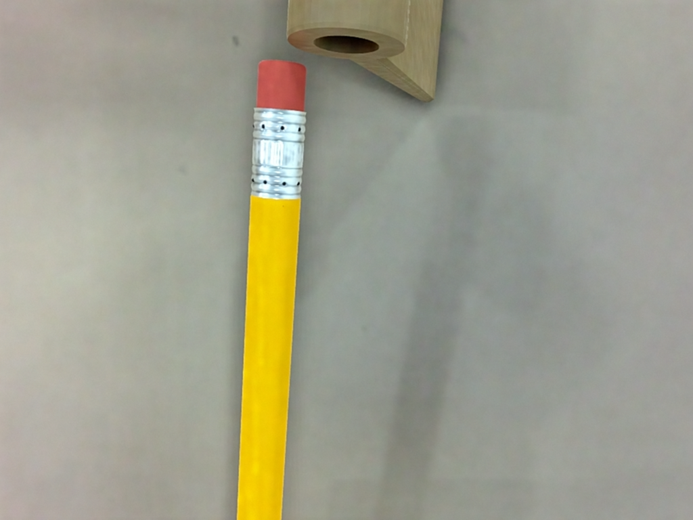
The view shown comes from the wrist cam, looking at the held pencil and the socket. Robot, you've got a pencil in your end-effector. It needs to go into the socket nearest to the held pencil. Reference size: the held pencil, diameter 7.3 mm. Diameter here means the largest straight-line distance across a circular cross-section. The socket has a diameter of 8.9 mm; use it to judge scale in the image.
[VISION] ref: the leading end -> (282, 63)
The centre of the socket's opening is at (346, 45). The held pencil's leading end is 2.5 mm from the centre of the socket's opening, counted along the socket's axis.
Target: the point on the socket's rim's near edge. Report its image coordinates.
(348, 36)
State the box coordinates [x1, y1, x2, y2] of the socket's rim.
[313, 35, 379, 53]
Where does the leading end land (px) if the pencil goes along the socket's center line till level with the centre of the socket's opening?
(283, 44)
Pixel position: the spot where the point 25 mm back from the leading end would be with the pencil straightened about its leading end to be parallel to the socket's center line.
(273, 243)
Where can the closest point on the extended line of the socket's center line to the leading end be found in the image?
(345, 64)
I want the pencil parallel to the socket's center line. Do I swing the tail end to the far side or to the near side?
near side
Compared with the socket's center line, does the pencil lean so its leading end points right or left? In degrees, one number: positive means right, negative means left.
0
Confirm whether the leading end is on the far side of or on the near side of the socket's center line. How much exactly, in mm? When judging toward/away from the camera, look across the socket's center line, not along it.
2.7 mm to the far side
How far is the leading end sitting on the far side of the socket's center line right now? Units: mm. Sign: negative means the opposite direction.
2.7
